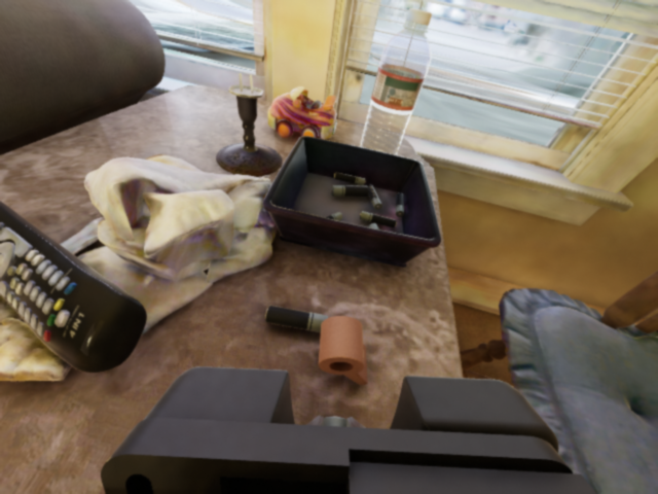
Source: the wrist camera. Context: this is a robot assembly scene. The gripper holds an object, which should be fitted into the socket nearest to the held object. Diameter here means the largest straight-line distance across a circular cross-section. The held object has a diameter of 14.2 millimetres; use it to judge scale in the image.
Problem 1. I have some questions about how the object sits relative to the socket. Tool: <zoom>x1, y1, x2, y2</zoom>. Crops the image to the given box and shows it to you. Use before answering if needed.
<zoom>290, 340, 400, 450</zoom>
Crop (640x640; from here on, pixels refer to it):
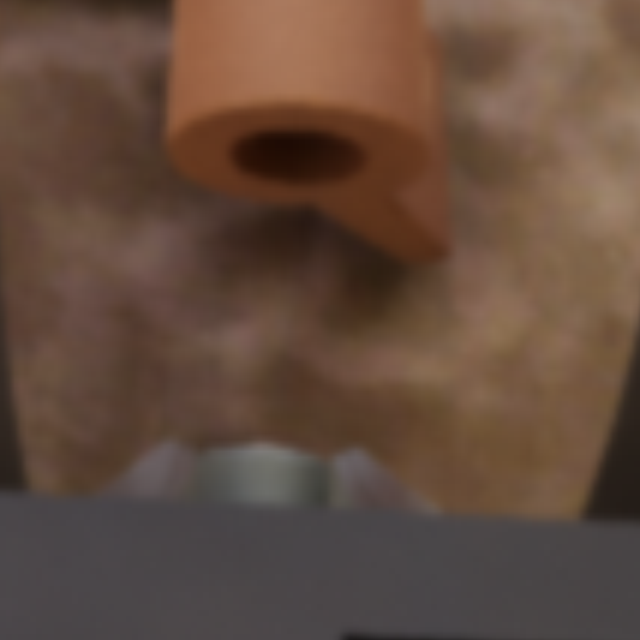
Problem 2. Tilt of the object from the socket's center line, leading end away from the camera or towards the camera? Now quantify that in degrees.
Towards, 1°
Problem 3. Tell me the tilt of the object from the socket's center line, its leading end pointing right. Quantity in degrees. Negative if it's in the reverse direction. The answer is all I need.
1
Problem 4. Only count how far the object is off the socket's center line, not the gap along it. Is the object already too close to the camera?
Yes
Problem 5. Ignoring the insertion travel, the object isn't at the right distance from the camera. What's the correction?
Move it farther from the camera.
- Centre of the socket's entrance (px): (298, 157)
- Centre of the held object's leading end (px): (263, 450)
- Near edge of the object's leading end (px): (263, 432)
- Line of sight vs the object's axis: 79°
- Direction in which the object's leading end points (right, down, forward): [0.06, -0.71, 0.70]
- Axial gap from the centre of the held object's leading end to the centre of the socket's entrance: 28.9 mm
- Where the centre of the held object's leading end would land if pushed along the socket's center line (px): (271, 139)
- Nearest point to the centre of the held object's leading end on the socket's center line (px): (294, 464)
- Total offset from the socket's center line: 5.6 mm
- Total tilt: 1°
